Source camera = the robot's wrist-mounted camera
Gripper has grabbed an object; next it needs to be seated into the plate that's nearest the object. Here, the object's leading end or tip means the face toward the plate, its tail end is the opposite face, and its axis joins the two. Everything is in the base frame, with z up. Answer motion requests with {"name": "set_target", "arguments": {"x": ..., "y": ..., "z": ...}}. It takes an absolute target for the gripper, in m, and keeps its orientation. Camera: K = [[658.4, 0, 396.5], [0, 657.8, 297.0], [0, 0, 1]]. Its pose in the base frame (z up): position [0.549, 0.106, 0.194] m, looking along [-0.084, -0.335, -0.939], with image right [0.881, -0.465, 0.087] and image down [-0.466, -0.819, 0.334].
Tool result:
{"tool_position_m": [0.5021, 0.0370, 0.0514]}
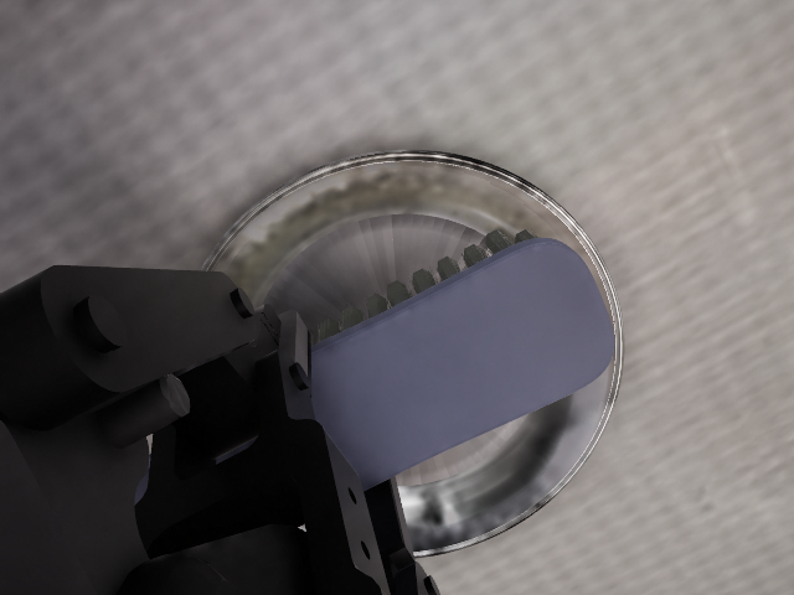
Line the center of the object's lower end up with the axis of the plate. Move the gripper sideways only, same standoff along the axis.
{"name": "set_target", "arguments": {"x": 0.4969, "y": 0.0186, "z": 0.0514}}
